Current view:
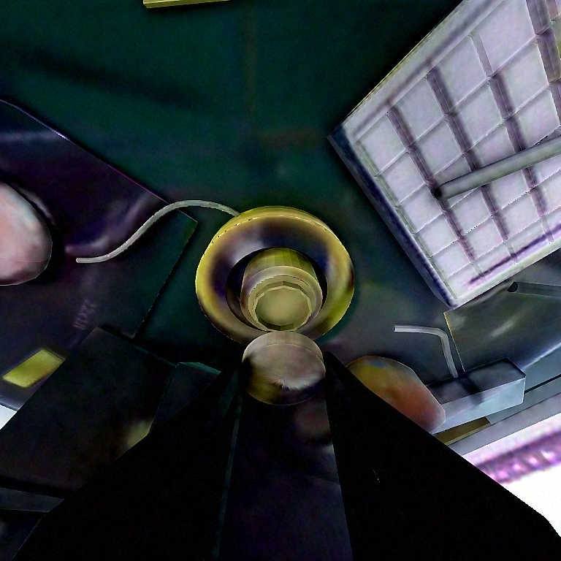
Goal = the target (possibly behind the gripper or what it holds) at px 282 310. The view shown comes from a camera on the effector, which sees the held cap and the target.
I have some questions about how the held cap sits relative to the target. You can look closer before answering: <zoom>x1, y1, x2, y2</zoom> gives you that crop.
<zoom>200, 240, 370, 410</zoom>
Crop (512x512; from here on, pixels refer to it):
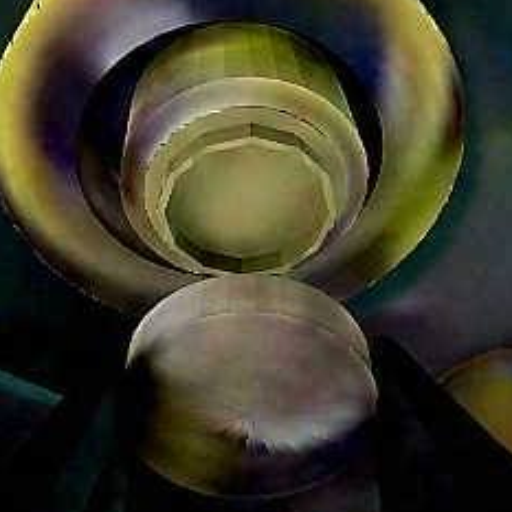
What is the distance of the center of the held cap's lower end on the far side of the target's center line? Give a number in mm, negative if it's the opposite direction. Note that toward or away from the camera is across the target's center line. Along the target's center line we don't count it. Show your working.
Leading end at [248, 371], target at [247, 213]
Gap along the axis ≈ 27.6 mm
Pushed straight on, it lands at [239, 256]
Its miss has a component of 42.3 px to the far side
Scale that way ≈ 3.96 px/mm
Offset = 42.3 / 3.96 = 10.7 mm
So: 10.7
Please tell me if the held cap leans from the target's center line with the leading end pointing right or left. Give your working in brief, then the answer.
Leading end at [248, 371]
10 mm back along its center line: [248, 422]
If it were straight, that would be at [252, 426]
The difference has a component of 3.3 px left
At about 6.59 px/mm, that's 3.3 / 6.59 = 0.5 mm
Its tail end leans asin(0.5 / 10) = 3° that way, so its leading end points right
So: right
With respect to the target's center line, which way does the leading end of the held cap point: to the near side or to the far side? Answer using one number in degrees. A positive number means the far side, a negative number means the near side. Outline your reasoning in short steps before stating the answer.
If it were straight, the held cap would be seen about 51° from end-on
It's seen about 46° from end-on
Its tail end leans 51 - 46 = 5° to the near side, so its leading end points to the far side
So: 5
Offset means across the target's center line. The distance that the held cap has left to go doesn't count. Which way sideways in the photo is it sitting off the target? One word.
left
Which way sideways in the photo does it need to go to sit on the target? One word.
right
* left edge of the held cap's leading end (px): [127, 377]
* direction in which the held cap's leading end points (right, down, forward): [0.00, -0.44, 0.90]
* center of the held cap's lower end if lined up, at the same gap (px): [258, 324]
